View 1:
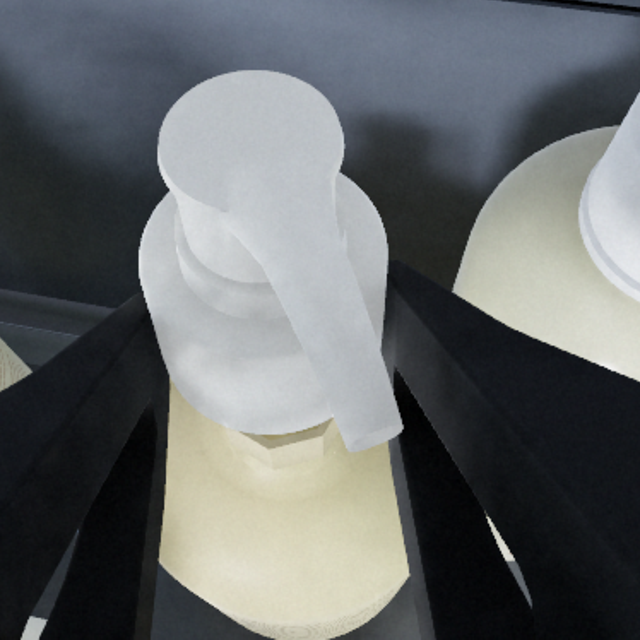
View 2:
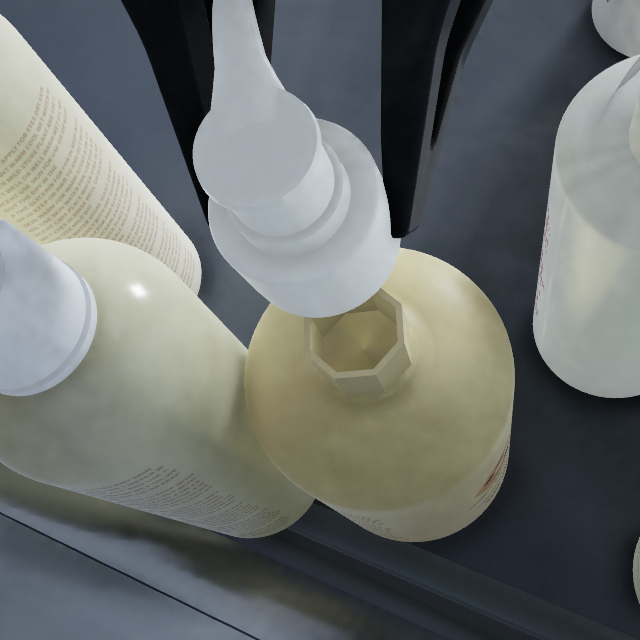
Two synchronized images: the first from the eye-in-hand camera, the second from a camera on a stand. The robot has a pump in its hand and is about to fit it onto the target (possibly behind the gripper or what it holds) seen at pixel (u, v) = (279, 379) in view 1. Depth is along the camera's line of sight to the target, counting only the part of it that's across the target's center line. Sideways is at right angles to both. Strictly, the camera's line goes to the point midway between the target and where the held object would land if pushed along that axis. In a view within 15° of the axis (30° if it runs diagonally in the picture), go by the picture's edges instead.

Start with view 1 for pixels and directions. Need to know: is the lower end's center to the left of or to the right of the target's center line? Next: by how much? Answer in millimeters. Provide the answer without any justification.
0.1 mm right
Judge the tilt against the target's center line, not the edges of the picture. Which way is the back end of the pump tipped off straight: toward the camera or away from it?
The back end is tipped away from the camera.
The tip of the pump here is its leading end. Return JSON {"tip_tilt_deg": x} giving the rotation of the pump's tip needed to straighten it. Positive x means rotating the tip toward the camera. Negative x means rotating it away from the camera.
{"tip_tilt_deg": -7}
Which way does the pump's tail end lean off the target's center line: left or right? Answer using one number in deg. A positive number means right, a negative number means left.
1
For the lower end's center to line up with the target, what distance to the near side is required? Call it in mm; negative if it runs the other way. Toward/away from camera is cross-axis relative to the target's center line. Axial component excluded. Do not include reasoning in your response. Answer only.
-4.7
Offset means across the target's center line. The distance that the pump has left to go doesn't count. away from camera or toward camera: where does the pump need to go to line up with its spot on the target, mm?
away from camera, 4.7 mm
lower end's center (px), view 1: (271, 329)
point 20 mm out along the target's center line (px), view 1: (272, 339)
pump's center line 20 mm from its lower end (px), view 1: (262, 247)
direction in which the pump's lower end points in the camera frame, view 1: [0.04, 0.56, 0.83]
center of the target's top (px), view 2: (353, 328)
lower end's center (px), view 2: (320, 239)
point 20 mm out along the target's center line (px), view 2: (336, 295)
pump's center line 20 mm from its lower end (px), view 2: (291, 199)
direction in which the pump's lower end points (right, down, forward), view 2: [0.23, 0.22, 0.95]
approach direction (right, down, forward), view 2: [0.20, 0.34, 0.92]
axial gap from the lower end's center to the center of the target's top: 36.5 mm
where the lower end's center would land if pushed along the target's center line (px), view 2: (353, 308)
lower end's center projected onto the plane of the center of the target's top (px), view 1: (284, 405)
